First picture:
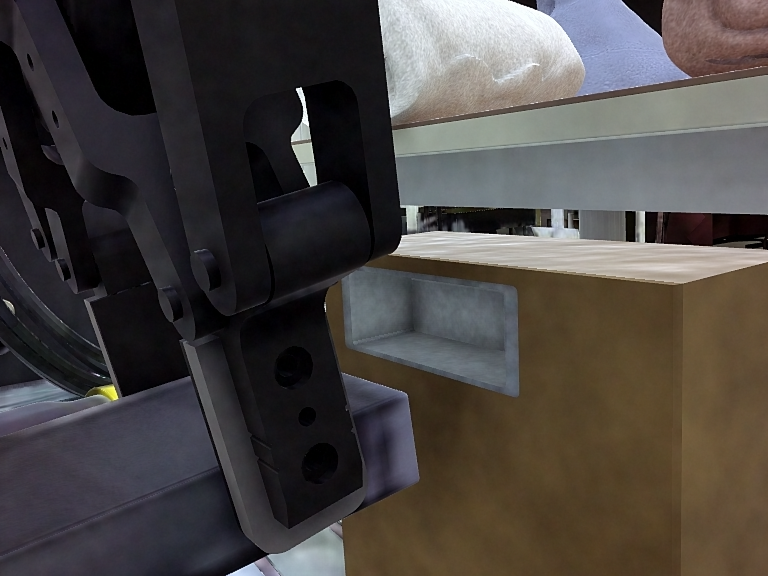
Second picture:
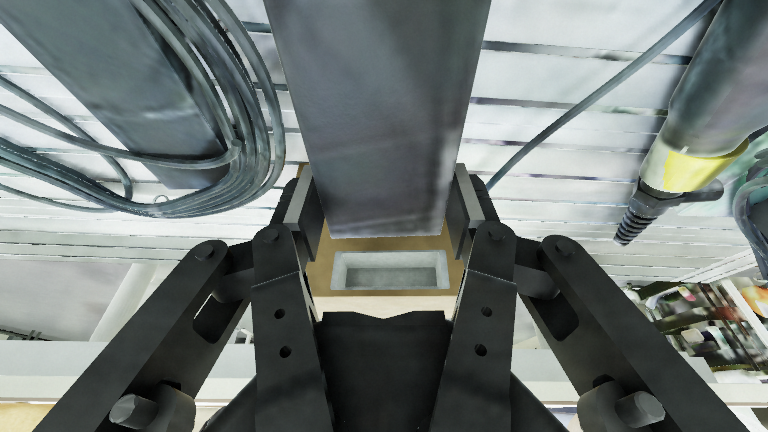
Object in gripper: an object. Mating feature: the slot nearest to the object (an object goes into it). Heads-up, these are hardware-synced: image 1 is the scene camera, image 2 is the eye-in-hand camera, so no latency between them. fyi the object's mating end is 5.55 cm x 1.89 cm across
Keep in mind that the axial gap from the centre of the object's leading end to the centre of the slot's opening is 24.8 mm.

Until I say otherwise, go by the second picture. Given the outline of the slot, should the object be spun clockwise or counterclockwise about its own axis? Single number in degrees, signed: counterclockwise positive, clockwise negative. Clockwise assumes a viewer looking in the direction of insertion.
-1
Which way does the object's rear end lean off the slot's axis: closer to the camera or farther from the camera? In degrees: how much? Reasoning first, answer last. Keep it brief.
If it were straight, the object would be seen about 33° from end-on
It's seen about 39° from end-on
Its rear end leans 39 - 33 = 6° farther from the camera, so its leading end points closer to the camera
Answer: farther, 6°
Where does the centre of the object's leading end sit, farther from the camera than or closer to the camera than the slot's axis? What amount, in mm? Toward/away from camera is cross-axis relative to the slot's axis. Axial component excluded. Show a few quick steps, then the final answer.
The second picture: leading end at (385, 222), slot at (389, 269)
The first picture: leading end at (337, 407), slot at (417, 321)
Let g be the gap along the axis, d the offset away from the second picture's camera, and s the offset to the right in the second picture
s ≈ -0.1 mm
In the second picture it looks 23.6 mm out along the axis: 0.41 g + 0.91 d = 23.6
In the first picture it looks 21.4 mm out along the axis: 0.79 g + 0.12 d + 0.6 s = 21.4
Solving: g = 24.9 mm, d = 14.7 mm
Answer: farther, 14.7 mm
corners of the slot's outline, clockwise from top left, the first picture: (347, 269), (503, 291), (507, 388), (352, 344)
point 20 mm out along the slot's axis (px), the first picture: (348, 337)
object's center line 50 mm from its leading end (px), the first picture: (111, 500)
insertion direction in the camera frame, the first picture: [0.80, -0.15, 0.58]
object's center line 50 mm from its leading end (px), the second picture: (378, 139)
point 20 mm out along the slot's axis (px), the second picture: (388, 252)
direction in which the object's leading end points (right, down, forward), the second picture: [0.06, 0.65, 0.76]
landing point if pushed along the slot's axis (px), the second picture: (387, 246)
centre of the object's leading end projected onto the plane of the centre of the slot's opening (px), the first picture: (424, 382)
